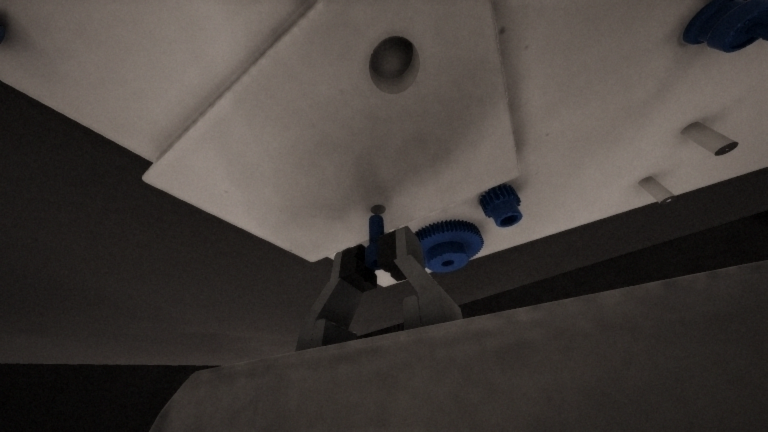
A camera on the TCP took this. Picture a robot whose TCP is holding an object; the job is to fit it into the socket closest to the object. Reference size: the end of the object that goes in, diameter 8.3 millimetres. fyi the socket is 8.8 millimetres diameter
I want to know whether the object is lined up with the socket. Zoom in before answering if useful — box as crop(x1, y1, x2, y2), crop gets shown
crop(320, 180, 420, 280)
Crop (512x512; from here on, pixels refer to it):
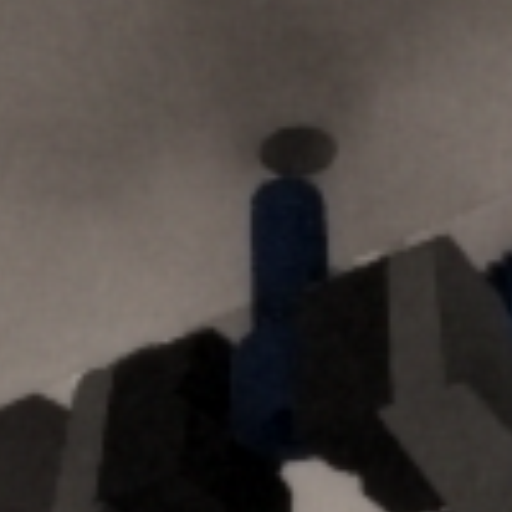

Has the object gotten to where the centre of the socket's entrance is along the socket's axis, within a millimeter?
No
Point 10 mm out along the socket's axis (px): (304, 223)
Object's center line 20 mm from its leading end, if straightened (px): (300, 359)

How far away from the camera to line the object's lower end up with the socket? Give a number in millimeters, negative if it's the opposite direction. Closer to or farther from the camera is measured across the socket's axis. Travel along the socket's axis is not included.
0
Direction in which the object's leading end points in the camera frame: [-0.07, -0.73, 0.68]
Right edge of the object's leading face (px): (325, 198)
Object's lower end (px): (287, 201)

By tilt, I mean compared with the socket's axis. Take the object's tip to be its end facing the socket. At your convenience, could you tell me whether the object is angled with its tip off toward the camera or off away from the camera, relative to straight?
Away

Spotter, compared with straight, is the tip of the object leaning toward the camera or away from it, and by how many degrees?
Away from the camera, 4°
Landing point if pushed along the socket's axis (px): (284, 154)
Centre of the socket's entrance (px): (298, 153)
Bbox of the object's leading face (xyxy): [250, 176, 324, 225]
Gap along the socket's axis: 7 mm
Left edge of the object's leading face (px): (250, 204)
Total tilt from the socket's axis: 4°
